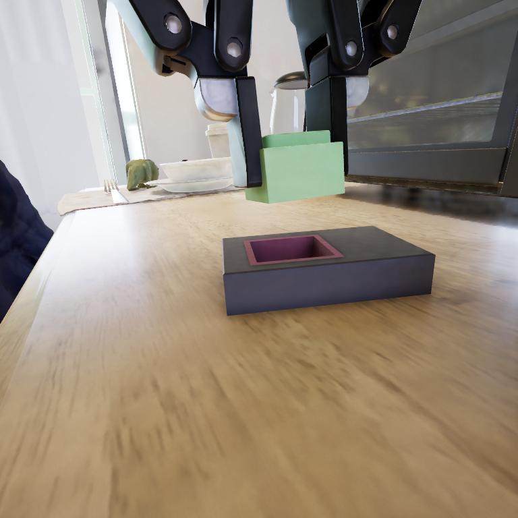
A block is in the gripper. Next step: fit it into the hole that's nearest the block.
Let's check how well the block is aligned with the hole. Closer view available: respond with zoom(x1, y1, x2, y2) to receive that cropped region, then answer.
zoom(160, 60, 390, 290)
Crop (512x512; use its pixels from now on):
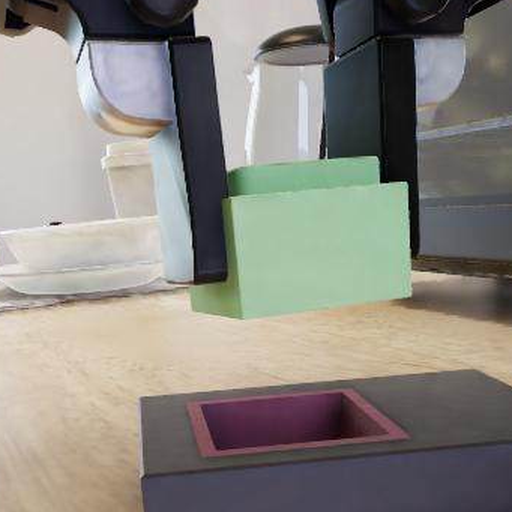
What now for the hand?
Swing the block's upper end 3° to the right and 3° toward the viewer, pivoting on its leading end. Roll it 11° clockwise, as seen from its upper end. Move the block 0.20 cm to the left and 0.26 cm away from the viewer. Then slide it straight in.
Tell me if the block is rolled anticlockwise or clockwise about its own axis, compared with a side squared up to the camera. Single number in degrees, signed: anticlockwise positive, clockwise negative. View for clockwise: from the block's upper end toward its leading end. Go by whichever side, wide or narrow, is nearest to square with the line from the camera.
23
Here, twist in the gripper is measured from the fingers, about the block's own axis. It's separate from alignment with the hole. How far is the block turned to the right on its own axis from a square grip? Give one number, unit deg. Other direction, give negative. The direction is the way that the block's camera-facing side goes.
-1
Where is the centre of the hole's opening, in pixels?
(286, 418)
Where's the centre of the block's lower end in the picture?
(293, 305)
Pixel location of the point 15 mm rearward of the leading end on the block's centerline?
(287, 222)
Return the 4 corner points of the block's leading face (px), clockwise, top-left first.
(191, 311), (331, 293), (413, 297), (242, 320)
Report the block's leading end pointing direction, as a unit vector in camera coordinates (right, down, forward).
[0.10, 0.96, 0.26]
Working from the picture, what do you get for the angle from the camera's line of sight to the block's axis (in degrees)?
85
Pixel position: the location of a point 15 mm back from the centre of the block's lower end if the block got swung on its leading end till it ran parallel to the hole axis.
(291, 221)
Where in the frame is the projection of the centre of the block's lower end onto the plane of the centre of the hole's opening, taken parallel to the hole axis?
(296, 421)
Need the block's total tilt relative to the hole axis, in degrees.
4
